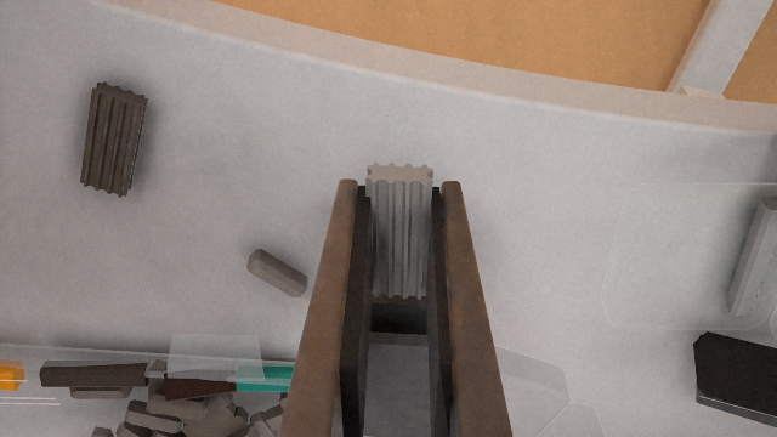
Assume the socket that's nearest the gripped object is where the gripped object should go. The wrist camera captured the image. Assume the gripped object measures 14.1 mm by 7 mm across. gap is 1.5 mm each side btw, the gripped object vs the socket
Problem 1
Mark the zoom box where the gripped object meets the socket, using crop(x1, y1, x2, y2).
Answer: crop(250, 70, 560, 380)
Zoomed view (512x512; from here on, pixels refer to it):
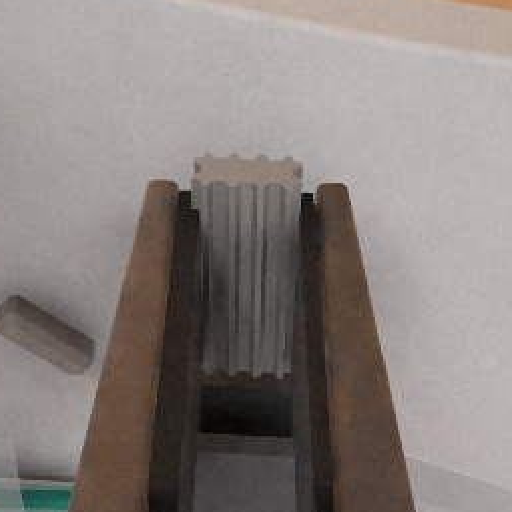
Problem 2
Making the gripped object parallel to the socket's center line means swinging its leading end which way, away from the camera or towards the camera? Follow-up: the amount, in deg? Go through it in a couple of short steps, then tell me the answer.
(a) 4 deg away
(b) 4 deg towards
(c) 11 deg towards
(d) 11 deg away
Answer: If it were straight, the gripped object would be seen about 46° from end-on
It's seen about 42° from end-on
Its rear end leans 46 - 42 = 4° towards the camera, so its leading end points away from the camera
Answer: b
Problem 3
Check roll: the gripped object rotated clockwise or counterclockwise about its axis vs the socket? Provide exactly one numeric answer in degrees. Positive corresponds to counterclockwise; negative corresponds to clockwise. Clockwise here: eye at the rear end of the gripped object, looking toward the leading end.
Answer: +1
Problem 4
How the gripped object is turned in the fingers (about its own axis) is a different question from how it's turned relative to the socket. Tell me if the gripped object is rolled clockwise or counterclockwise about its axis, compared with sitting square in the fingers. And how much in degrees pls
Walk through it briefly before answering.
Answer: Across its leading end, its midline runs from [197, 356] to [291, 362]
Square in the fingers, that would run from [197, 358] to [291, 360]
So it's rolled about 3° clockwise
Answer: clockwise, 3 deg
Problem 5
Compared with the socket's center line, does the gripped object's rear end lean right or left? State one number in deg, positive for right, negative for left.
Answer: +1
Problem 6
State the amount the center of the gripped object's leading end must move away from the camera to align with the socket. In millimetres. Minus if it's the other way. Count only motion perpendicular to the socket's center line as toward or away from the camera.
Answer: -3.4
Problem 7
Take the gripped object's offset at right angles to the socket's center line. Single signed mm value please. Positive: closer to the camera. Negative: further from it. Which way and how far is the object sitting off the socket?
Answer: -3.4
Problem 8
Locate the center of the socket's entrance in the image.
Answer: [244, 410]
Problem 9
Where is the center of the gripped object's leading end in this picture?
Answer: [244, 359]
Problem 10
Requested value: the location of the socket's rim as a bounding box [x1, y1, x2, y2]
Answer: [184, 383, 302, 438]
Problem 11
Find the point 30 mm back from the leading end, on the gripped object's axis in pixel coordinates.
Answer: [246, 206]
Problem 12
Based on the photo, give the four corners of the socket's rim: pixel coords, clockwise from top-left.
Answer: [192, 383], [302, 389], [300, 438], [184, 431]
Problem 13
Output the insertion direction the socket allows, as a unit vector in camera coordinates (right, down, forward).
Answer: [0.01, 0.79, 0.61]
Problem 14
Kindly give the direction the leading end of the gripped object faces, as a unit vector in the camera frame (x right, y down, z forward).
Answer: [0.00, 0.74, 0.67]
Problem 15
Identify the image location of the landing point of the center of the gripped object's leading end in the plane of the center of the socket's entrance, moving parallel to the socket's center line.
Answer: [244, 394]
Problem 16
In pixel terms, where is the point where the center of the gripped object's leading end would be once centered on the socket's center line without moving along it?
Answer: [244, 375]
